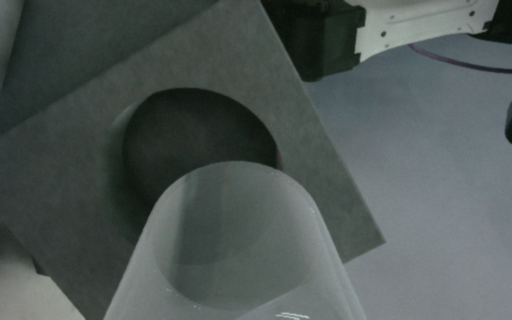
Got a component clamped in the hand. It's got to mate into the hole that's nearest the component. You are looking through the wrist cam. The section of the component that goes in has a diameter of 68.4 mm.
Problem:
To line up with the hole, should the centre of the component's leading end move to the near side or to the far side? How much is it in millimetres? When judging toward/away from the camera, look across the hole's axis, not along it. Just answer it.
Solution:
near side, 18 mm
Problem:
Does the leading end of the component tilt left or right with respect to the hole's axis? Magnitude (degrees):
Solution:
left, 2°
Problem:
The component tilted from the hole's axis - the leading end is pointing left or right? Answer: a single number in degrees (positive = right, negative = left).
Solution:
-2
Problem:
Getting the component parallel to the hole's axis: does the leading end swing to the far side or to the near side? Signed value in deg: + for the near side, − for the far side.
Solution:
-4
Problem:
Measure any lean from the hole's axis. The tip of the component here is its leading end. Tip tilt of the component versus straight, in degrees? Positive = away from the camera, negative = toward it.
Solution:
-4°
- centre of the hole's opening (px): (190,182)
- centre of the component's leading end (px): (236,243)
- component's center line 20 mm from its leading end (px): (236,276)
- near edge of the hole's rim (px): (205,89)
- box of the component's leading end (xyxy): [146, 161, 324, 314]
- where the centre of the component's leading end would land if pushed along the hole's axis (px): (236,231)
